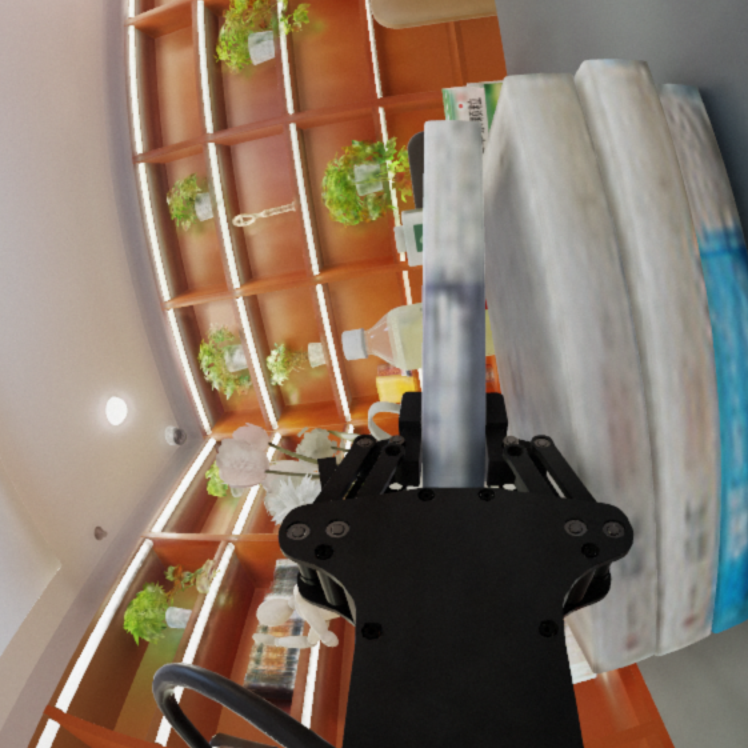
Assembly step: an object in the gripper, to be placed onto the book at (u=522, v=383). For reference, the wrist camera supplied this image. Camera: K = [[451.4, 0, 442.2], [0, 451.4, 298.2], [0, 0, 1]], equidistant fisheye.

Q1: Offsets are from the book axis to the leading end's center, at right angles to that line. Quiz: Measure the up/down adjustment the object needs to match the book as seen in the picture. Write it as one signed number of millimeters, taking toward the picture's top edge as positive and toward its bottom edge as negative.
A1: +7.8 mm

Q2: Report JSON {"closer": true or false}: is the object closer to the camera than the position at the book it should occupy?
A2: {"closer": false}

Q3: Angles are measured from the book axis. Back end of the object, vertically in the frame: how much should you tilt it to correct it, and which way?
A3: 9.3°, down
